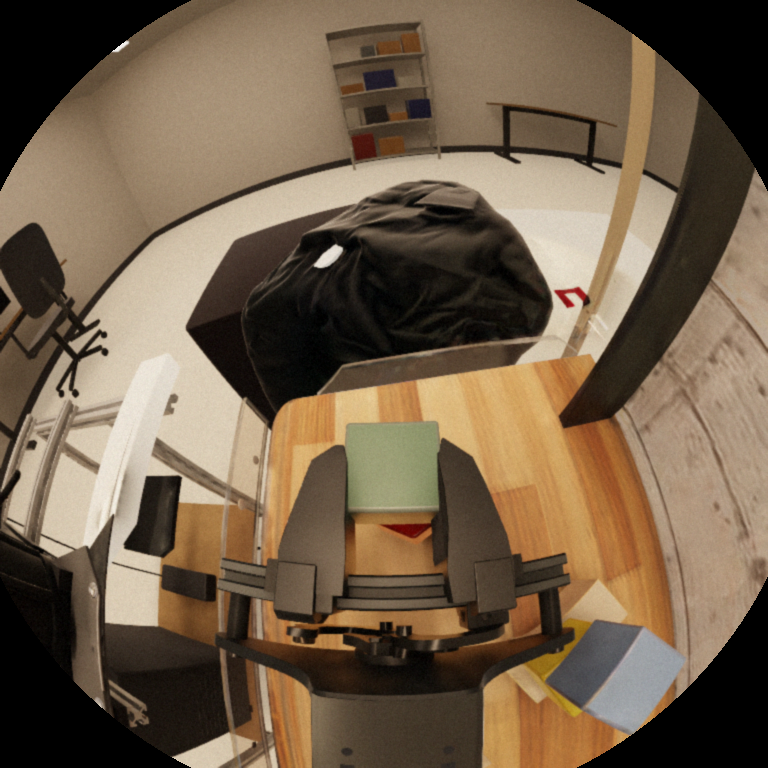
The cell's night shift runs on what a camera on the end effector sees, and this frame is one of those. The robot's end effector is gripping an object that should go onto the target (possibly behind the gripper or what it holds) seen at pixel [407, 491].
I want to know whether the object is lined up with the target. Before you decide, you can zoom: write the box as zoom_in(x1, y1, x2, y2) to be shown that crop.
zoom_in(300, 370, 490, 560)
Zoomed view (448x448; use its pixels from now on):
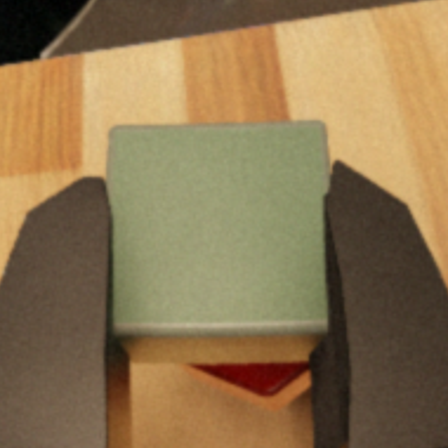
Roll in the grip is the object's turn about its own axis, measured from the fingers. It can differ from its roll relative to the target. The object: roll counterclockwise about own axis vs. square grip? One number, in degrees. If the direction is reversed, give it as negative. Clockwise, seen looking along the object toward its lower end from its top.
0
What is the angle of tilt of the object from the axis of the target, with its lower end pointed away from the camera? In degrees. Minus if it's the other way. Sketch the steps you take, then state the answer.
If it were straight, the object would be seen about 18° from end-on
It's seen about 14° from end-on
Its top leans 18 - 14 = 4° towards the camera, so its lower end points away from the camera
=> +4
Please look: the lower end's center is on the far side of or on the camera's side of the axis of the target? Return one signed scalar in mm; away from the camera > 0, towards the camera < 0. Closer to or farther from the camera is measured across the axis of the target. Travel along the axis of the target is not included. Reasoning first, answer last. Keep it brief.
Lower end at (220, 277), target at (254, 286)
Gap along the axis ≈ 19.8 mm
Pushed straight on, it lands at (233, 306)
Its miss has a component of 11.8 px towards the camera
Scale that way ≈ 5.01 px/mm
Offset = 11.8 / 5.01 = 2.4 mm
=> -2.4
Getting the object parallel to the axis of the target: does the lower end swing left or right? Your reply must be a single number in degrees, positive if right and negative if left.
+4
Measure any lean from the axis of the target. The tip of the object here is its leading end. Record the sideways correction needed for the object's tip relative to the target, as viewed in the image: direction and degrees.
Right, 4°
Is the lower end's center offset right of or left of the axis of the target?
Left
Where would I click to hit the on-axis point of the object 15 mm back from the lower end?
(217, 251)
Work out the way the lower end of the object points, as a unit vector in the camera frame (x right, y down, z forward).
[0.06, 0.56, 0.82]
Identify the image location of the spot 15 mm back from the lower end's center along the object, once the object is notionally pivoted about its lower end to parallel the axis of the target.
(207, 248)
